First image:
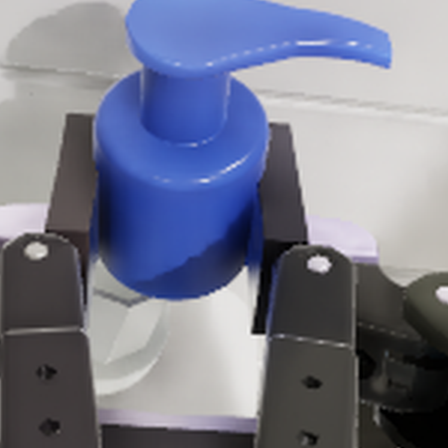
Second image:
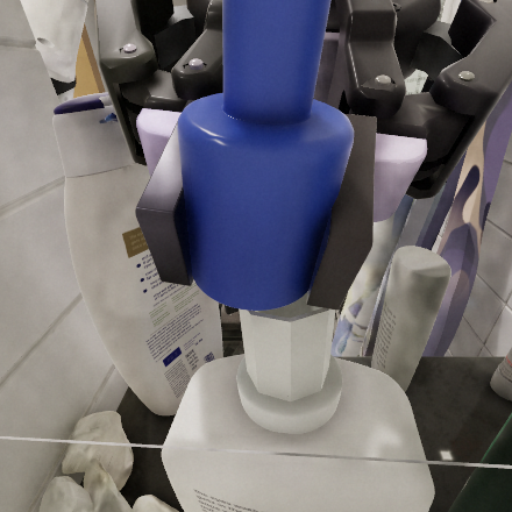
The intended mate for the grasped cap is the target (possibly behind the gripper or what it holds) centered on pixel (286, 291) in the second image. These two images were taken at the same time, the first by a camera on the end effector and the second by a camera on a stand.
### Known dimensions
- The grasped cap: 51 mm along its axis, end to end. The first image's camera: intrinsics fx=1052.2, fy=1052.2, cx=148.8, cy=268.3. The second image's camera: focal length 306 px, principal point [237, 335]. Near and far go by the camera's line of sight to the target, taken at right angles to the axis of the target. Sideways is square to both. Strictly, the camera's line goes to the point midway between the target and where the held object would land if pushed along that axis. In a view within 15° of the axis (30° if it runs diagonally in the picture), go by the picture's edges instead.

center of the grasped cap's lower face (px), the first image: [172, 236]
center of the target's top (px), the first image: [124, 248]
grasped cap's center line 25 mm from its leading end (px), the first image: [180, 143]
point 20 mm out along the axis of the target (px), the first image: [145, 195]
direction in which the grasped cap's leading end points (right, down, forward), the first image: [-0.03, 0.62, 0.79]
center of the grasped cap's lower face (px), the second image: [253, 266]
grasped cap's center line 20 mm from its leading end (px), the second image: [260, 182]
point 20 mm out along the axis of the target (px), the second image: [285, 210]
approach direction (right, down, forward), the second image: [0.11, 0.77, 0.63]
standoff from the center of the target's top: 7.2 mm
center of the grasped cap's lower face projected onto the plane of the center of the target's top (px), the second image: [255, 291]
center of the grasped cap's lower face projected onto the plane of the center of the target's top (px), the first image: [164, 254]
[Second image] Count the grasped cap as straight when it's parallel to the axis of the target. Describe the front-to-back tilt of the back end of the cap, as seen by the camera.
Leaning toward the camera
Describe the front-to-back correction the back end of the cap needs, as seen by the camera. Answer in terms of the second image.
Leaning away from the camera
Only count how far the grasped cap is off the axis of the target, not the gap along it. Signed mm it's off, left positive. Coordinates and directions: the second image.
8.0 mm
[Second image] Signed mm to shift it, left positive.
-8.0 mm
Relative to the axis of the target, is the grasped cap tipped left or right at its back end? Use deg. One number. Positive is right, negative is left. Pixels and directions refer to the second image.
9
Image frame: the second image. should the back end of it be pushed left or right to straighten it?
left
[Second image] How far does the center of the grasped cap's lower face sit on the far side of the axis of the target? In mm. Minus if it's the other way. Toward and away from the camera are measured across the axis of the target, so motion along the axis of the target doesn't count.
1.2
